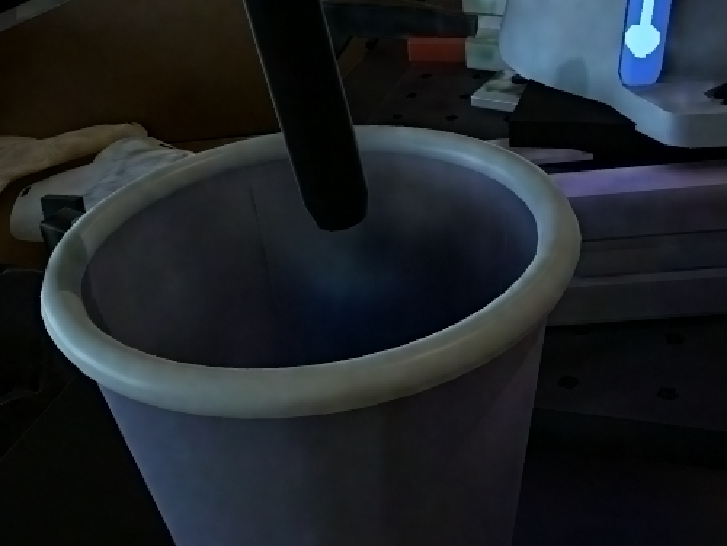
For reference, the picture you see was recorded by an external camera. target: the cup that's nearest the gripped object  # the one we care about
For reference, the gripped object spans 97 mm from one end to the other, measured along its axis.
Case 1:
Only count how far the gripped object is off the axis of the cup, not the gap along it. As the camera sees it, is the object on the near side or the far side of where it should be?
the near side

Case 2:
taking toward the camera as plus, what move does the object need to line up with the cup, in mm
-5 mm

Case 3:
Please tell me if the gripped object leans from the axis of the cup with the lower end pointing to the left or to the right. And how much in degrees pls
Right, 7°

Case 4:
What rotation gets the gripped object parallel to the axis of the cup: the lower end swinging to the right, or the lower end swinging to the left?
Left

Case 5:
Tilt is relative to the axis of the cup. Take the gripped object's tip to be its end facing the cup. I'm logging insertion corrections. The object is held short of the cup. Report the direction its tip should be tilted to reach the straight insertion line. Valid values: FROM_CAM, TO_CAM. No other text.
TO_CAM

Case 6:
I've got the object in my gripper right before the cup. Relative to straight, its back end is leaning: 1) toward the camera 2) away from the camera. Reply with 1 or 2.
1

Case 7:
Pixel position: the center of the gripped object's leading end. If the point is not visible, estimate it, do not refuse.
[341, 215]

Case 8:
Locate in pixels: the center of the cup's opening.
[304, 225]

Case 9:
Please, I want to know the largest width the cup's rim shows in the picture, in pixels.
482 px

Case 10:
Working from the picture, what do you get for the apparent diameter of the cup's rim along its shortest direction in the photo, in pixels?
226 px

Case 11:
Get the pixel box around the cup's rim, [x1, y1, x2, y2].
[67, 130, 545, 364]

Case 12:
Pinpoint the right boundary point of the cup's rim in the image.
[540, 192]

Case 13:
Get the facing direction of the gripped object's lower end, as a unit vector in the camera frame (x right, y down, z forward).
[0.25, 0.84, 0.48]

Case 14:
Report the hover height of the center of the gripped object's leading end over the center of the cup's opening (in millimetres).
3 mm

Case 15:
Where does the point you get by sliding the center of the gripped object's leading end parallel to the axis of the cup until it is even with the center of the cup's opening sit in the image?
[343, 233]

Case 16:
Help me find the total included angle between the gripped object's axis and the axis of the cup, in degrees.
7°

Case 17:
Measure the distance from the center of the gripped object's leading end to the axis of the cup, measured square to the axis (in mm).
8 mm
